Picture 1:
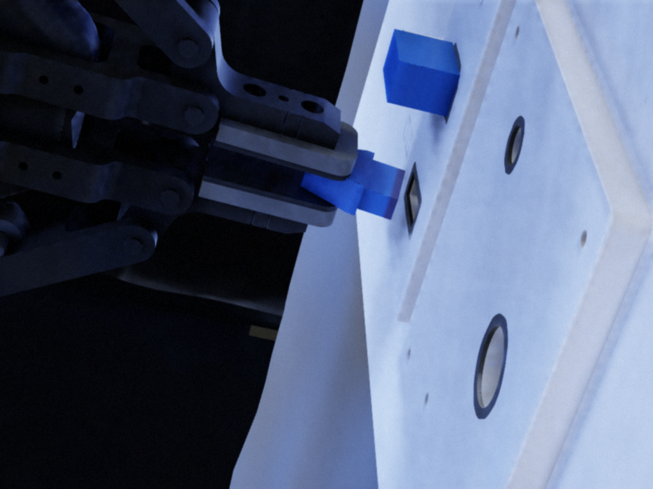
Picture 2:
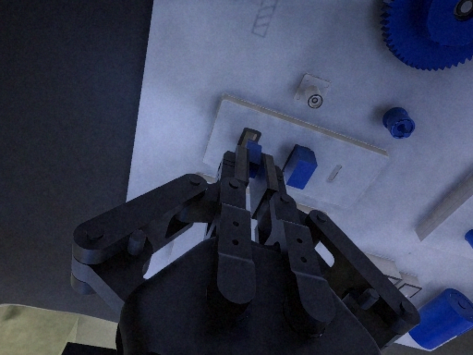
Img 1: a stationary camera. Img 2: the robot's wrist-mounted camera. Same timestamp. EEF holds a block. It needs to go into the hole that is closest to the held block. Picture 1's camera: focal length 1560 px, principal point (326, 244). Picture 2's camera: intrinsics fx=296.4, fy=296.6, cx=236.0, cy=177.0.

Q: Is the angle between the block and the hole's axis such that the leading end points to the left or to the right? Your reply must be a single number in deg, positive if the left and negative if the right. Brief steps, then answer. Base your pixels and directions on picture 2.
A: Leading end at (247, 152)
20 mm back along its center line: (249, 165)
If it were straight, that would be at (246, 169)
The difference has a component of 2.8 px to the right
At about 1.66 px/mm, that's 2.8 / 1.66 = 1.7 mm
Its back end leans asin(1.7 / 20) = 5° that way, so its leading end points to the left
Answer: 5
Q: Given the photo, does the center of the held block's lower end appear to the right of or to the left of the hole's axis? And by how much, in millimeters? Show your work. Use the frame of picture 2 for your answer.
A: Leading end at (247, 152), hole at (247, 144)
Gap along the axis ≈ 4.6 mm
Pushed straight in, it lands at (248, 148)
Its miss has a component of 1.5 px to the right
Scale that way ≈ 1.49 px/mm
Offset = 1.5 / 1.49 = 1.0 mm
Answer: Right, 1.0 mm
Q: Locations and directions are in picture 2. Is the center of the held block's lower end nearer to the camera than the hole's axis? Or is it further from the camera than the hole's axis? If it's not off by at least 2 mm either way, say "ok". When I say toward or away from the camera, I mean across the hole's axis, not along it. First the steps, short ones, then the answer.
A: Picture 2: leading end at (247, 152), hole at (247, 144)
Picture 1: leading end at (398, 195), hole at (412, 199)
Let g be the gap along the axis, d the offset away from picture 2's camera, and s the offset to the right in picture 2
s ≈ 1.0 mm
In picture 2 it looks 4.8 mm out along the axis: 0.51 g + 0.86 d = 4.8
In picture 1 it looks 4.0 mm out along the axis: 0.98 g - 0.19 d - 0.04 s = 4.0
Solving: g = 4.7 mm, d = 2.8 mm
Answer: Further
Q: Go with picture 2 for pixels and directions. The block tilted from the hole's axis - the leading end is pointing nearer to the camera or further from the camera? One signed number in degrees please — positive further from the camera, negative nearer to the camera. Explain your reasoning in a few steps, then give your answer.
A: If it were straight, the block would be seen about 32° from end-on
It's seen about 23° from end-on
Its back end leans 32 - 23 = 9° nearer to the camera, so its leading end points further from the camera
Answer: 9
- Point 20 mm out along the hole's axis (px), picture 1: (342, 184)
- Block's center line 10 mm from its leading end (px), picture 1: (363, 183)
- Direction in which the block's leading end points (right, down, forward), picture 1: [0.95, 0.32, 0.01]
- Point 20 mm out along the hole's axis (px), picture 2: (245, 161)
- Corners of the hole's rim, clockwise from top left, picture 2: (246, 130), (257, 134), (247, 158), (237, 154)
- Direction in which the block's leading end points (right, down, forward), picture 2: [-0.02, -0.46, 0.89]
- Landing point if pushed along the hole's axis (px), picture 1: (414, 198)
